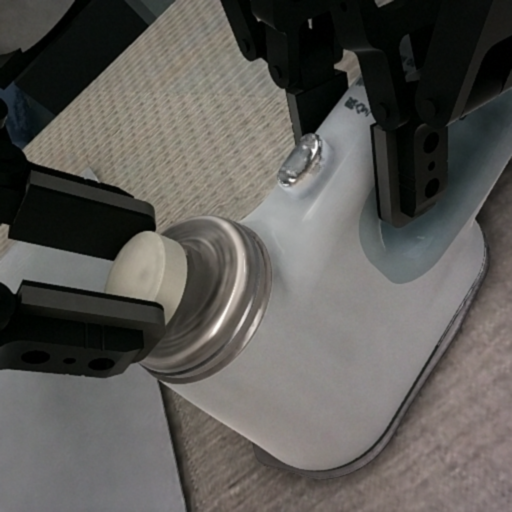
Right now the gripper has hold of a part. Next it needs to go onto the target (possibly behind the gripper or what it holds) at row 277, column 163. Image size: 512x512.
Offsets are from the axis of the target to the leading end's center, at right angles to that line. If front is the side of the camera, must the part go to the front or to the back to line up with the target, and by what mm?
To the back, 4.3 mm.
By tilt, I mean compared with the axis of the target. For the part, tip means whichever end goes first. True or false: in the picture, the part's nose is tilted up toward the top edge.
True
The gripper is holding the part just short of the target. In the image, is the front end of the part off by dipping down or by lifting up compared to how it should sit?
up
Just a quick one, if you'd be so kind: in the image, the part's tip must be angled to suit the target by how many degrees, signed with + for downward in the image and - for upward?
+9°
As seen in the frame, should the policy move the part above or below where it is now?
Above
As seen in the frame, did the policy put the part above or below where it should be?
Below
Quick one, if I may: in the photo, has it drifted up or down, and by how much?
Down, 4.1 mm
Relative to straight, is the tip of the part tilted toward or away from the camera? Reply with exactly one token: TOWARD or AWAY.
TOWARD
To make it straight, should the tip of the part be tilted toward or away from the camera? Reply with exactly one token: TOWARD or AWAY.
AWAY
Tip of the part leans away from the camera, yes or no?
No
